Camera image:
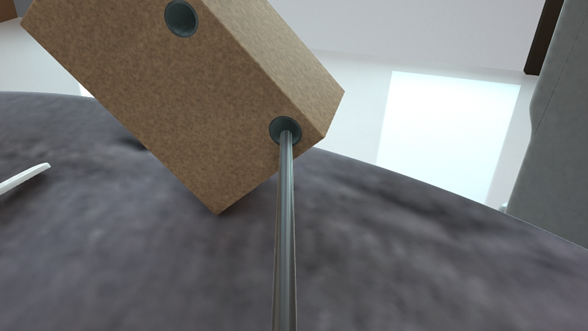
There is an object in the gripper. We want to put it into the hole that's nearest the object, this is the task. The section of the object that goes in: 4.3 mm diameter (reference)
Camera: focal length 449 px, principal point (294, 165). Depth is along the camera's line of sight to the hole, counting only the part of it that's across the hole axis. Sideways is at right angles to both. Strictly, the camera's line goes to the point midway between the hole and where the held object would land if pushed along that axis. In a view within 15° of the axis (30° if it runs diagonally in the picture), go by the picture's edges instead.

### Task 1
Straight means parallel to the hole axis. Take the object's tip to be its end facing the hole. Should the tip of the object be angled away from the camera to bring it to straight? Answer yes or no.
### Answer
no

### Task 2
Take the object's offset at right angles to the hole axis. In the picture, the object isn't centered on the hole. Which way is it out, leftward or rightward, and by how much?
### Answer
Rightward, 0.6 mm

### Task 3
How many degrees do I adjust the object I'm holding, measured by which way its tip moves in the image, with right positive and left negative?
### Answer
13°
